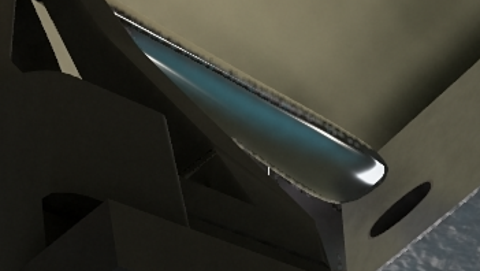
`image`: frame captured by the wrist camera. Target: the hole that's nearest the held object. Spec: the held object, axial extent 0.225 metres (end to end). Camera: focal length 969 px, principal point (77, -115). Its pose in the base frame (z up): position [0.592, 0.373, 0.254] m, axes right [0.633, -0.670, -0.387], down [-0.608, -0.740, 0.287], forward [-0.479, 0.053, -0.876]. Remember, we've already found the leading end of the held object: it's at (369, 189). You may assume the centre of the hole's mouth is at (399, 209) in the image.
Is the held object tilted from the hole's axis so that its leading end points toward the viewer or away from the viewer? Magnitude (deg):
away, 12°
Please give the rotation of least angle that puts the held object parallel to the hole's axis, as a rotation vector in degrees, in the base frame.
[-10, -3, 7]
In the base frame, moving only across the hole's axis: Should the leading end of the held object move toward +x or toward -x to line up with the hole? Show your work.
Move toward the bottom of the picture ≈ 0.2 mm, along [-0.80, -0.27, 0.54]
Move away from the viewer ≈ -5.5 mm, along [-0.58, 0.12, -0.81]
x: 0.2 × -0.8 + -5.5 × -0.58 = 3.0 mm
=> +x
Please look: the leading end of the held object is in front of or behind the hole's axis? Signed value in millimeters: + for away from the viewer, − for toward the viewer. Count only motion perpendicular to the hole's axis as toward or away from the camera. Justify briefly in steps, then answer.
Leading end at (369, 189), hole at (399, 209)
Gap along the axis ≈ 5.3 mm
Pushed straight in, it lands at (388, 201)
Its miss has a component of 13.7 px away from the viewer
Scale that way ≈ 2.46 px/mm
Offset = 13.7 / 2.46 = 5.6 mm
=> 5.6
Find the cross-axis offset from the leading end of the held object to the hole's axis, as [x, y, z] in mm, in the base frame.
[3.1, -0.7, 4.6]
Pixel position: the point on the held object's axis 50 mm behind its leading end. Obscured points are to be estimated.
(201, 81)
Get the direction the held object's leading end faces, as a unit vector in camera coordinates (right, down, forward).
[0.79, 0.54, 0.30]
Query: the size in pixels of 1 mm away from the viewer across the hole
2.5
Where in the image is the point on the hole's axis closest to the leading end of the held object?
(379, 197)
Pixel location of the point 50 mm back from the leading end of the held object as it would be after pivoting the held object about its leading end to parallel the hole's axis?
(184, 71)
